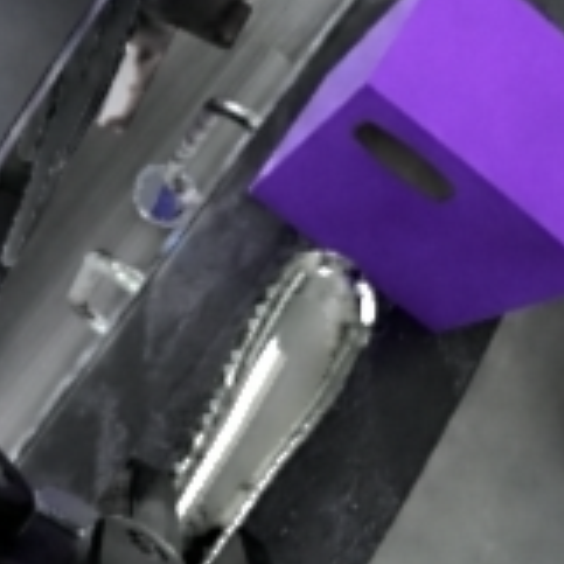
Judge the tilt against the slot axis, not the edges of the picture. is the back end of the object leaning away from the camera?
no
